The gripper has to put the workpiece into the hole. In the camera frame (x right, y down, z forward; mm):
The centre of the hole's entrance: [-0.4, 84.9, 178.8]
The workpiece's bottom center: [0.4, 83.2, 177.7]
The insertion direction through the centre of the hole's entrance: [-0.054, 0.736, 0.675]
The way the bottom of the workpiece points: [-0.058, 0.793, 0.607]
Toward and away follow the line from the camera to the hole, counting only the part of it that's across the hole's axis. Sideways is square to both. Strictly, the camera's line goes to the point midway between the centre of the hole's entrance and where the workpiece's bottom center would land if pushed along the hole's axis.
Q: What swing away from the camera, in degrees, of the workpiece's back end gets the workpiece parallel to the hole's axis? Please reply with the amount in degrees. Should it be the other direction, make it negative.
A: -5.1

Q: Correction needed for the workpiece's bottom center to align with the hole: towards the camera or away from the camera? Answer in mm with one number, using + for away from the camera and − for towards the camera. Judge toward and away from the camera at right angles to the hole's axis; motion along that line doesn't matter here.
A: -0.4

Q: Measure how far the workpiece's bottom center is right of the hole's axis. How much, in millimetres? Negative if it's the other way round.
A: 0.6
